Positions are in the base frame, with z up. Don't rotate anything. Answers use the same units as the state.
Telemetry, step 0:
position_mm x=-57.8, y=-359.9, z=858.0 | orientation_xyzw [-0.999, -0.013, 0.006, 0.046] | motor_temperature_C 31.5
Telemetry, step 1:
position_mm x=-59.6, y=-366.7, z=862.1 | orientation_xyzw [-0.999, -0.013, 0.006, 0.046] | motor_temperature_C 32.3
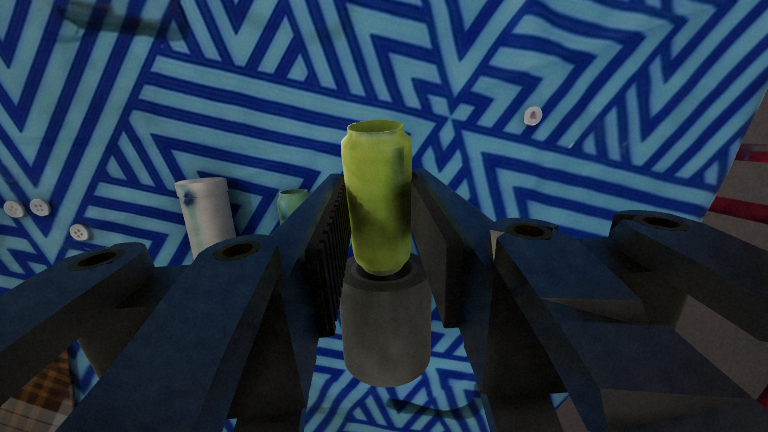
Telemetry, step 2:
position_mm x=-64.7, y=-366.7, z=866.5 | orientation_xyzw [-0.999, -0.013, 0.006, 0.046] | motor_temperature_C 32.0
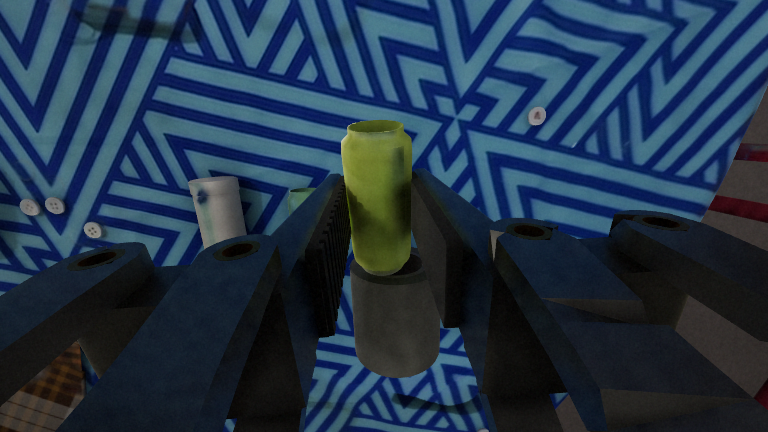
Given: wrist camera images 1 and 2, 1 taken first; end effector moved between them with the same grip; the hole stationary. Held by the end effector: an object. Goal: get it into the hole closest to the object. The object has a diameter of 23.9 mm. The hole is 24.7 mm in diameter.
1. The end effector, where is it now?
x=-64.7, y=-366.7, z=866.5
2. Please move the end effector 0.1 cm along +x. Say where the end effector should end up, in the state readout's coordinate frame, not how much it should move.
x=-63.7, y=-366.7, z=866.5
